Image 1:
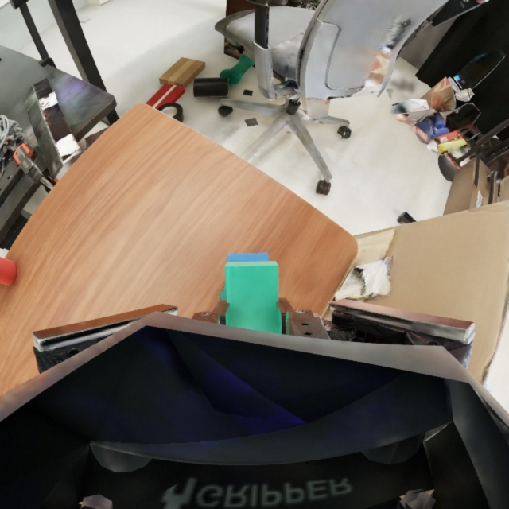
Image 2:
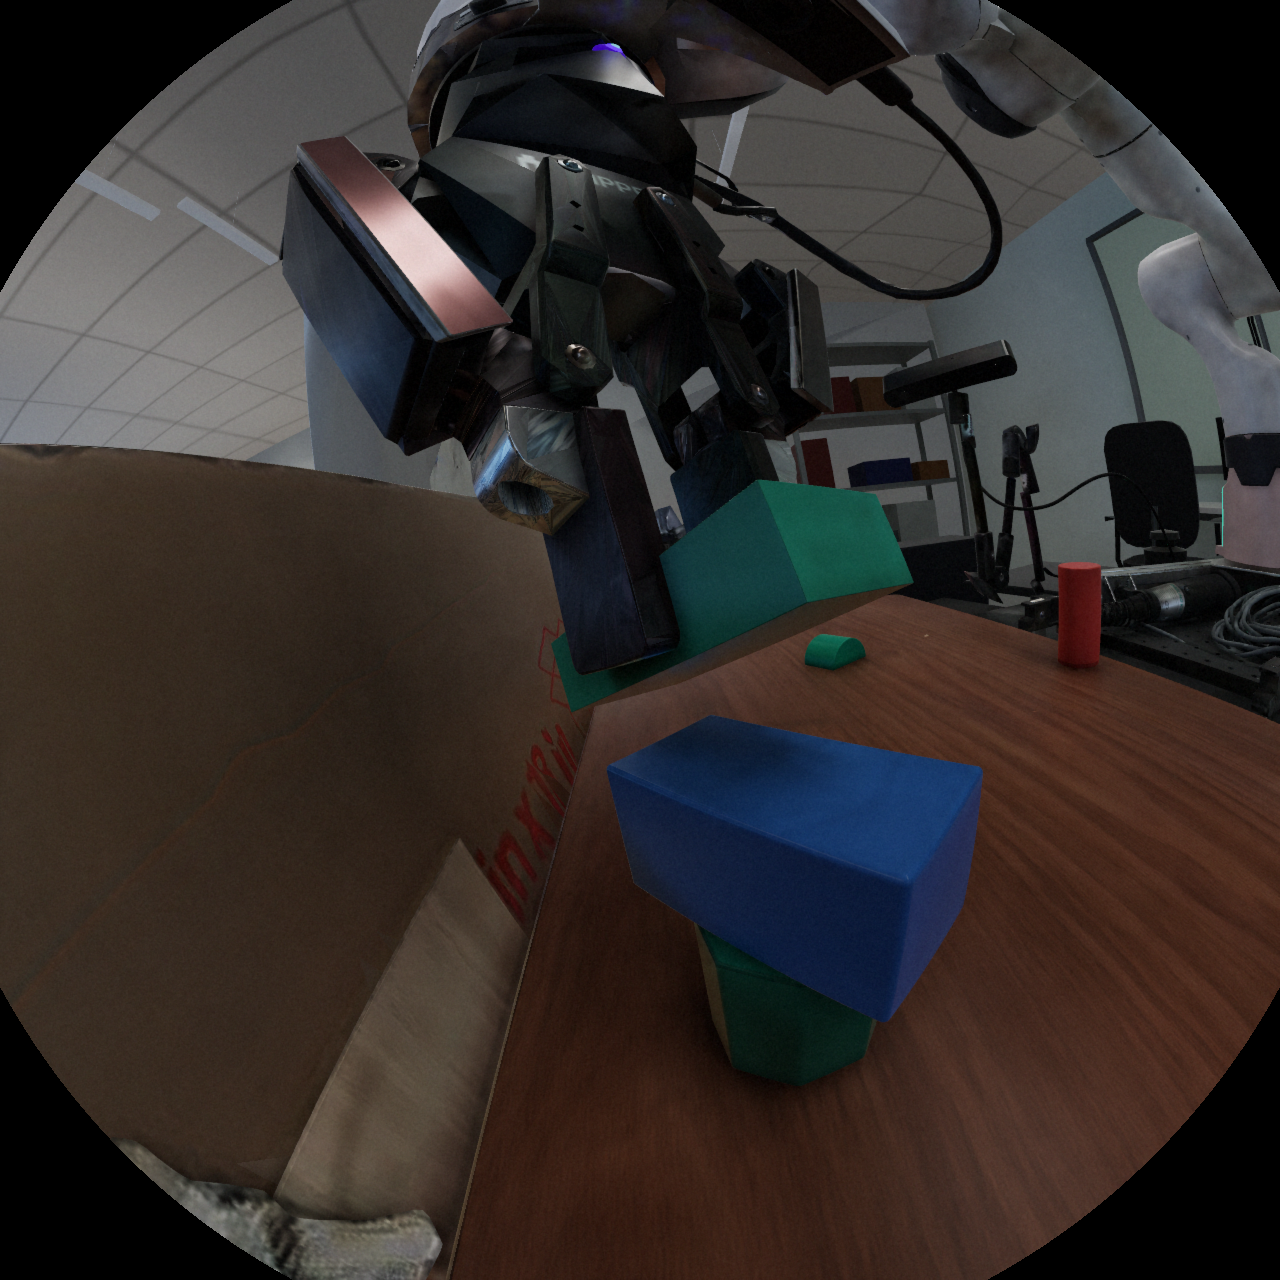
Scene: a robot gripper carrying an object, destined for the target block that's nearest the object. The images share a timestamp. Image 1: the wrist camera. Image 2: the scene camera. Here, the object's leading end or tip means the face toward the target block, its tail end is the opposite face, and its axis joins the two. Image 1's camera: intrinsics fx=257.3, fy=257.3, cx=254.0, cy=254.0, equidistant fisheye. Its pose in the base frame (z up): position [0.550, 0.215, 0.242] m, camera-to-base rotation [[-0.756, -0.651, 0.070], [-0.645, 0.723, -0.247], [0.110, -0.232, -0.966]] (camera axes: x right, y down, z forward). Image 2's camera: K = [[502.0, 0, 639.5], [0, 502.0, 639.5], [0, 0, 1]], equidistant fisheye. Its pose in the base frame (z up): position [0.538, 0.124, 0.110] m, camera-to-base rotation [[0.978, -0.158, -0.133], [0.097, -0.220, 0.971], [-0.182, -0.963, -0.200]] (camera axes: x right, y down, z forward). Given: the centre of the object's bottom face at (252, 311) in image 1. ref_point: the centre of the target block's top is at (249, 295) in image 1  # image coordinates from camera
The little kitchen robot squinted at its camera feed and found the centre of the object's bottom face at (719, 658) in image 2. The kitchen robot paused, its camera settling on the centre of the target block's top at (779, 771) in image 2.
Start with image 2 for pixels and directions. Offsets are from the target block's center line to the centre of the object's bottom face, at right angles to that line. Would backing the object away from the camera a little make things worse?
Yes
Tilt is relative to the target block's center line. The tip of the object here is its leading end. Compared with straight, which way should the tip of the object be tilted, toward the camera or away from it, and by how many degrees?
Away from the camera, 19.2°
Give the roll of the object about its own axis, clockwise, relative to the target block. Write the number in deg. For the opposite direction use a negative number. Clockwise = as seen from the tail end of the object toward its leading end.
+0.5
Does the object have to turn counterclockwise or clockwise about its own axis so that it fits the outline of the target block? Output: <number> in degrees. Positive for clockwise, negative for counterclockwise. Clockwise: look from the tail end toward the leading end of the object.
-0.5
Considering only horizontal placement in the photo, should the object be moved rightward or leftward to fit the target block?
It should be moved rightward.
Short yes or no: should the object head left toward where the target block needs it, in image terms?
No
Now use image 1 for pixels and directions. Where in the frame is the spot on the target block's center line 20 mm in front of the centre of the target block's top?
(252, 293)
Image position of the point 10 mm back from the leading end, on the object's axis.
(252, 317)
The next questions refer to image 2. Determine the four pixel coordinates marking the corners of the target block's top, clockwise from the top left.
(601, 764), (711, 710), (987, 764), (910, 885)
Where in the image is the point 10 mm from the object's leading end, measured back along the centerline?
(700, 601)
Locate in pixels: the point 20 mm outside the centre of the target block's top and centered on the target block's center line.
(766, 651)
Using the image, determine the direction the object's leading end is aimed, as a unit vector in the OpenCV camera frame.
[0.30, 0.94, -0.16]
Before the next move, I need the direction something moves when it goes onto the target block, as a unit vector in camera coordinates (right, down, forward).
[0.18, 0.96, 0.20]
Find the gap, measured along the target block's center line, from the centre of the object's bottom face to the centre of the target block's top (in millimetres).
18
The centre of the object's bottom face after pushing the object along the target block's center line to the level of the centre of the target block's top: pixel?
(733, 756)
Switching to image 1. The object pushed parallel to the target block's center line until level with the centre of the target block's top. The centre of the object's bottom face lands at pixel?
(249, 311)
